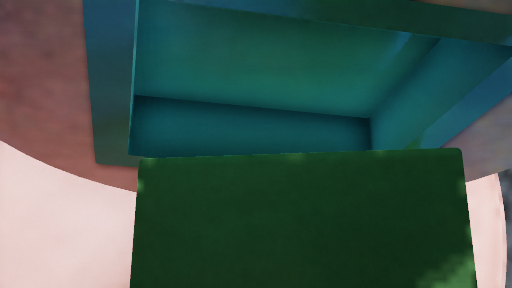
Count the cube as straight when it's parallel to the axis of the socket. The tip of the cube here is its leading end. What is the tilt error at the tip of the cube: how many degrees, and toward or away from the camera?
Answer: 4° toward the camera

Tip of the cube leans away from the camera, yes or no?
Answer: No

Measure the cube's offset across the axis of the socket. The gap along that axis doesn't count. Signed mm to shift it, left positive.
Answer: 2.1 mm

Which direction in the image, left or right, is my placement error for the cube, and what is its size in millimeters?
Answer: Right, 2.1 mm

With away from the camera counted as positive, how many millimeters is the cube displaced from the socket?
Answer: 21.6 mm
